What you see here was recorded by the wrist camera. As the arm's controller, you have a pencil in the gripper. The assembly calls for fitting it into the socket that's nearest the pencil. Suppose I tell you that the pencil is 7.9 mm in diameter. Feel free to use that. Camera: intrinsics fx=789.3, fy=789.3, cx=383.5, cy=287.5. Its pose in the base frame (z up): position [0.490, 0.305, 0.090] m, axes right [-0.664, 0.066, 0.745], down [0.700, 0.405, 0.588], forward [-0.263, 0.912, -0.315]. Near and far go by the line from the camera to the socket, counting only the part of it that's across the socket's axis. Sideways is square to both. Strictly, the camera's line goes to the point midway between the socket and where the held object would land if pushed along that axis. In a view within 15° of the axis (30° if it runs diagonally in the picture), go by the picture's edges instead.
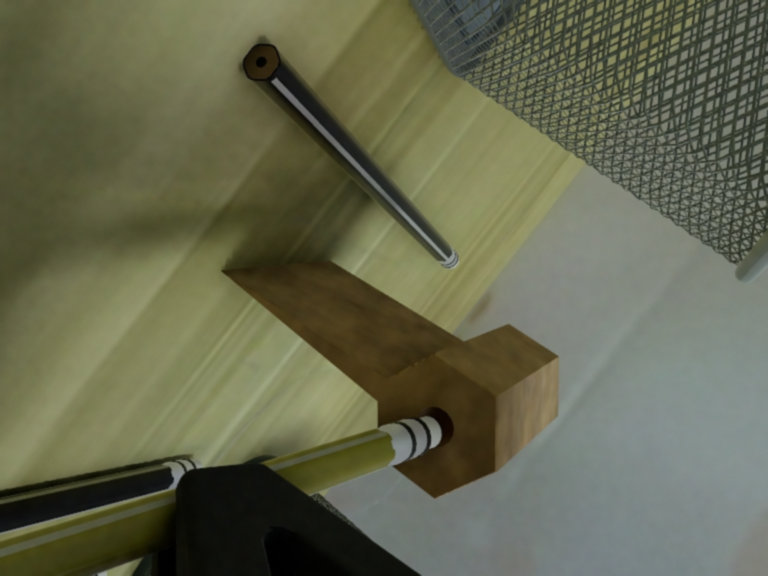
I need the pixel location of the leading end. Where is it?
x=430, y=431
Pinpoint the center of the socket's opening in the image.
x=434, y=427
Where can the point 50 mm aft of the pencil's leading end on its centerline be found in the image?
x=251, y=490
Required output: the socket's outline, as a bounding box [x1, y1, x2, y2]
[415, 406, 453, 447]
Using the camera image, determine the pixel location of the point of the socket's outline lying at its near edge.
x=450, y=417
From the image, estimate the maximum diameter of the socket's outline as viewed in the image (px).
42 px
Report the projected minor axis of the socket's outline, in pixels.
37 px
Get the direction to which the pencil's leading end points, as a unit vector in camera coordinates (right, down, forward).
[0.61, -0.05, 0.79]
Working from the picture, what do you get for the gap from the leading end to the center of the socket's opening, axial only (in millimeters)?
1 mm
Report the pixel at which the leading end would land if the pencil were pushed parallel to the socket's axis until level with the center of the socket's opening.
x=431, y=430
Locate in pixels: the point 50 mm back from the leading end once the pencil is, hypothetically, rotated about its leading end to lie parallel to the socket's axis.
x=303, y=509
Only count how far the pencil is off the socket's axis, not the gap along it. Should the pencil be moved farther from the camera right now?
No
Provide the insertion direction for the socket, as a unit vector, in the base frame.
[-0.58, 0.81, 0.00]
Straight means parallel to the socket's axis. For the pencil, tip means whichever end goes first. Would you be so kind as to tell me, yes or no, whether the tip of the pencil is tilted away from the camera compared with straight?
No
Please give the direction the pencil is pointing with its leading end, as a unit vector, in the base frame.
[-0.65, 0.74, 0.18]
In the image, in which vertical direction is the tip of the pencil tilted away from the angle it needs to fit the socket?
Down
